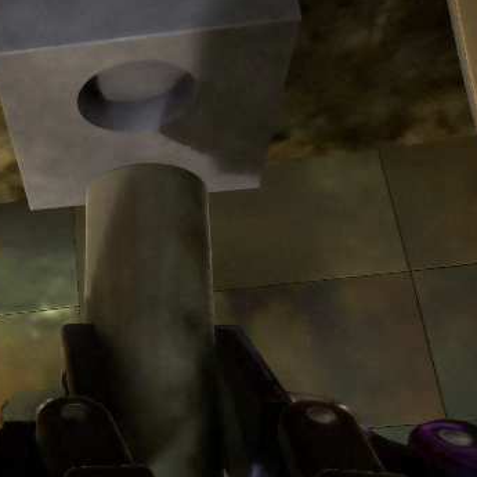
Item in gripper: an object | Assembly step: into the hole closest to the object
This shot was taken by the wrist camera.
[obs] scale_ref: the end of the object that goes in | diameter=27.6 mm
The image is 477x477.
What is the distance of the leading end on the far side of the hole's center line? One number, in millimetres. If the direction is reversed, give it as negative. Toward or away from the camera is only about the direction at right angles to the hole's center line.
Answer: -6.0
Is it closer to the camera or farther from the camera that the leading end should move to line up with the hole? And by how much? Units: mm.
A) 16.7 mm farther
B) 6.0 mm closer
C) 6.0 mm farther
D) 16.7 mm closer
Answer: C
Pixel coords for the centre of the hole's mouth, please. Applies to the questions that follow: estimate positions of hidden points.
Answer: (136, 98)
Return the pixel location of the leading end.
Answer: (146, 192)
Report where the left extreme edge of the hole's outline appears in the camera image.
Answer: (77, 106)
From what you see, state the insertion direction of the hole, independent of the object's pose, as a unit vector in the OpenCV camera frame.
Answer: [-0.04, -0.90, 0.43]
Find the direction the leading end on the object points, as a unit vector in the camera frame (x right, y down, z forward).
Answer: [0.05, -0.90, 0.42]
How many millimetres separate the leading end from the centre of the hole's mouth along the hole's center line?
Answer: 31.0 mm
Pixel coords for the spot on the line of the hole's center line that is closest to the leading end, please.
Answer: (149, 204)
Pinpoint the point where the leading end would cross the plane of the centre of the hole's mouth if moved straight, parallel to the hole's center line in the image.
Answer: (133, 84)
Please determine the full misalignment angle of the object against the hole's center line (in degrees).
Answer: 5
